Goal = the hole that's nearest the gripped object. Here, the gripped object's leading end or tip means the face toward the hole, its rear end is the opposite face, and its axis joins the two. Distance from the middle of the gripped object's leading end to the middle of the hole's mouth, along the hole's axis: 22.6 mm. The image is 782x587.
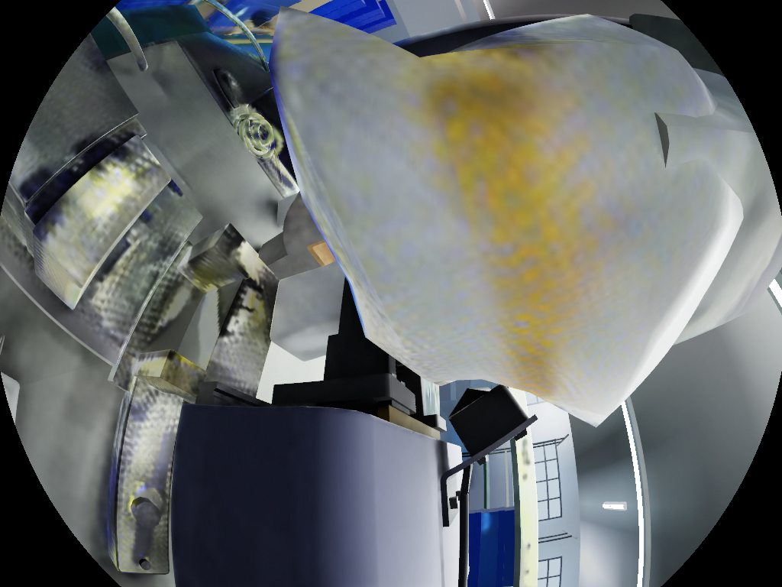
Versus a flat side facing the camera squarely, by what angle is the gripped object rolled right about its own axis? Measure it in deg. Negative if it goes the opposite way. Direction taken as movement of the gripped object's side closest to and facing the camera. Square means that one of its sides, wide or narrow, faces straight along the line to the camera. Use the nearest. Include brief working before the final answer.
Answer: Across its leading end, its midline runs from (294, 292) to (388, 260)
Square to the camera, that would run from (284, 276) to (391, 279)
So it's rolled about 29° left
=> -29
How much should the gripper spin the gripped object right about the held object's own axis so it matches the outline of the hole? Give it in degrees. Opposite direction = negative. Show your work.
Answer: Across its leading end, its midline runs from (294, 292) to (388, 260)
Matched to the hole, that would run from (295, 294) to (387, 259)
So it's rolled about 3° right
=> -3
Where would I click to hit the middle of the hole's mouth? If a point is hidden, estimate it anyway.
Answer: (366, 251)
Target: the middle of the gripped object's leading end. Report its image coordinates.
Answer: (337, 277)
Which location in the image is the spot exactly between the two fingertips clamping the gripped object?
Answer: (380, 287)
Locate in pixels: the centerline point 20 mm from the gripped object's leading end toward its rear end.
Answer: (337, 306)
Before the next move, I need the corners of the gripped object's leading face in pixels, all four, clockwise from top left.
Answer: (279, 278), (378, 241), (397, 277), (308, 305)
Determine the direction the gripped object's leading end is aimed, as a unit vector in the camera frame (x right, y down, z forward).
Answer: [-0.10, -0.79, 0.60]
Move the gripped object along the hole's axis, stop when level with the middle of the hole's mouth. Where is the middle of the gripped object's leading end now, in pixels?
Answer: (344, 251)
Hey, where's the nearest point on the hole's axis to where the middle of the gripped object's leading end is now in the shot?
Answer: (362, 278)
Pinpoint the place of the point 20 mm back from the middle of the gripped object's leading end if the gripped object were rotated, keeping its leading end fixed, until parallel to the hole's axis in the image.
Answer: (331, 305)
